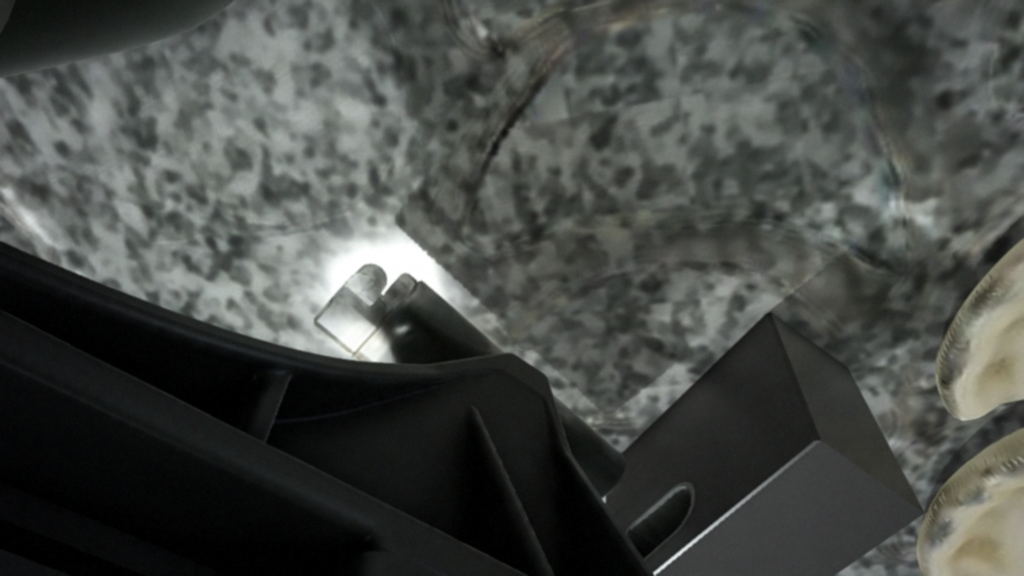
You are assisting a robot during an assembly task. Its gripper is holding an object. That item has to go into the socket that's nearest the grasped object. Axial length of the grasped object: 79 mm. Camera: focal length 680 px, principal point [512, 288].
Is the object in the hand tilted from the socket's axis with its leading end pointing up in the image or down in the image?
down

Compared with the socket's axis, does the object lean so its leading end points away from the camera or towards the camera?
away

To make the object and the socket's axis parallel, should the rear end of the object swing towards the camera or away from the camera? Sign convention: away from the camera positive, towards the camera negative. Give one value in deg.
5.5

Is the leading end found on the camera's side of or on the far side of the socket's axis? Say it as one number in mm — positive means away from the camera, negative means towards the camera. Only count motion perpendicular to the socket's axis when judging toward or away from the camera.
15.1

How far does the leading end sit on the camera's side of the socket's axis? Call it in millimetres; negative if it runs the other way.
-15.1
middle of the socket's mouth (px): [654, 527]
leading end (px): [594, 491]
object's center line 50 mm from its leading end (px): [441, 364]
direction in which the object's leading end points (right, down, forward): [0.74, 0.65, 0.19]
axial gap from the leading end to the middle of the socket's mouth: 10.7 mm
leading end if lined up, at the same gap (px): [616, 502]
